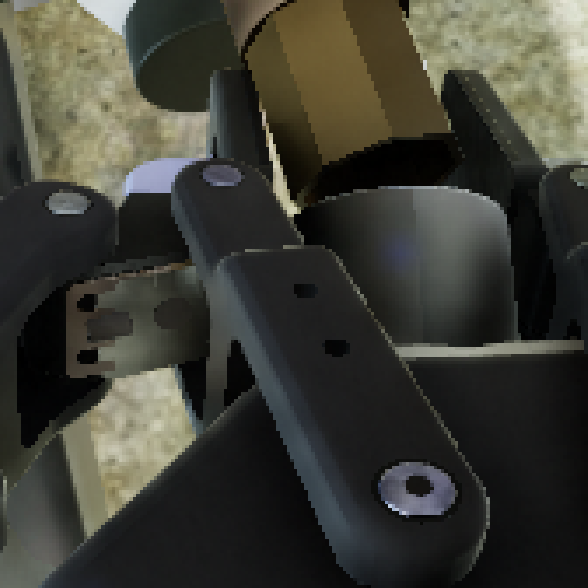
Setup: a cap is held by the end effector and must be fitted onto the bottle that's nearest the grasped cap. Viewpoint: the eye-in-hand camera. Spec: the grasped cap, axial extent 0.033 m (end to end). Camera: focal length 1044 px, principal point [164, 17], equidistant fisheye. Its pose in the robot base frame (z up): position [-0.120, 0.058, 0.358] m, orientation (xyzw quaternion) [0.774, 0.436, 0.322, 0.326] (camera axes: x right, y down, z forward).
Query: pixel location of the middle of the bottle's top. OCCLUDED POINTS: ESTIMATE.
[381, 180]
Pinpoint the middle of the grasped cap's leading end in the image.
[391, 224]
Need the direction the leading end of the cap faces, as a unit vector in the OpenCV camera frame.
[0.02, -0.86, 0.52]
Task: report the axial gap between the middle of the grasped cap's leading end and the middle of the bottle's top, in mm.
7.8 mm
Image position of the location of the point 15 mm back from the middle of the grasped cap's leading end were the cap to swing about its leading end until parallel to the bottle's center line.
[427, 325]
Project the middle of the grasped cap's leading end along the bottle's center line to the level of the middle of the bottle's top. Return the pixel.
[374, 173]
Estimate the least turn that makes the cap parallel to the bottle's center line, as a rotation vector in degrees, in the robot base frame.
[-14, 1, 0]
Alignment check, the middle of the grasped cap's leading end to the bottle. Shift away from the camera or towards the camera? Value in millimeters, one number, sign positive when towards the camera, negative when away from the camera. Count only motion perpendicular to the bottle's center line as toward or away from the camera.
-3.1
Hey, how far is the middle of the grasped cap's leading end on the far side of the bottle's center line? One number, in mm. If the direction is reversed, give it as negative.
-3.1
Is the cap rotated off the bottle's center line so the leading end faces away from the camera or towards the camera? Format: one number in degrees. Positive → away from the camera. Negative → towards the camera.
-1
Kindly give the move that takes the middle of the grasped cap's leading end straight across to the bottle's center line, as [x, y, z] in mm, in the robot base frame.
[3.2, 0.2, 0.0]
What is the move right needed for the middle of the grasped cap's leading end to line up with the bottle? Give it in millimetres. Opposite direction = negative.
0.6
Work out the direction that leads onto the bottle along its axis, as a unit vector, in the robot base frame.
[0.00, 0.00, -1.00]
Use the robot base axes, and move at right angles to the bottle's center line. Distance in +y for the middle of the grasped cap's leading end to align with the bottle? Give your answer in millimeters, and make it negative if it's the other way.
0.2
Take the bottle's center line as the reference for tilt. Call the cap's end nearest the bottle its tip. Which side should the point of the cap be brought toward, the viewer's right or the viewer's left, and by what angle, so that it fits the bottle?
The viewer's left, 14°
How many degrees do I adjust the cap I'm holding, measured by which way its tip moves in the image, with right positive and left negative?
-14°
